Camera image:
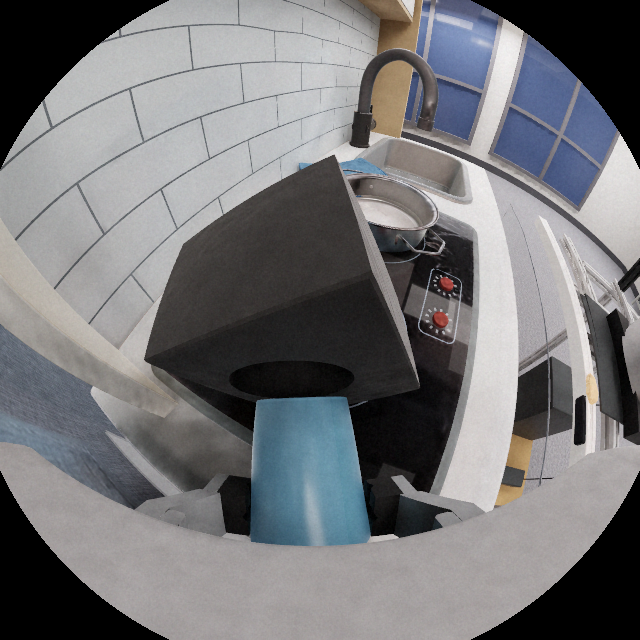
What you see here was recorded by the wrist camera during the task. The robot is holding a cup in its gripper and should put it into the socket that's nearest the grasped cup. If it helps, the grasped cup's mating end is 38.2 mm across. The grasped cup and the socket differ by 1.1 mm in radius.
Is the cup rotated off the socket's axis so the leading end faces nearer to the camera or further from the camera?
nearer
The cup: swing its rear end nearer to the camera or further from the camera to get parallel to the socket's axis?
nearer
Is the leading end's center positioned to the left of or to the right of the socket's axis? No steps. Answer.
right
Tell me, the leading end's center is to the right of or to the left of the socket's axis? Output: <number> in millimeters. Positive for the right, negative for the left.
3
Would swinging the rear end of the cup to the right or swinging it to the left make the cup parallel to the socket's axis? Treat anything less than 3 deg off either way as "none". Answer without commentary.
none
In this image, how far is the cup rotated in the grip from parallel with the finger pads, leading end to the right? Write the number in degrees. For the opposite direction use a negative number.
-3.6
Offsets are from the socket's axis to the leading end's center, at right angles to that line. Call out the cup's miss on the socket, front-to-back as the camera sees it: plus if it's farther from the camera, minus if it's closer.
+9 mm
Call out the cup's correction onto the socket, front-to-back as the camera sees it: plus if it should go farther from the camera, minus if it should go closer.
-9 mm
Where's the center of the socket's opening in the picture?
[291, 384]
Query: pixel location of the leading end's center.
[301, 400]
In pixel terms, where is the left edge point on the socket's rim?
[230, 384]
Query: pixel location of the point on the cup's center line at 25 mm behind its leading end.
[305, 469]
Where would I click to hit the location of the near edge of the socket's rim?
[289, 360]
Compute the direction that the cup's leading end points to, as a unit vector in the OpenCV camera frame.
[-0.06, -0.93, 0.37]
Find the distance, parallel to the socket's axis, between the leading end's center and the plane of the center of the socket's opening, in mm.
3 mm
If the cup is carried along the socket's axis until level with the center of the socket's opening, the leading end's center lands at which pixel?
[301, 391]
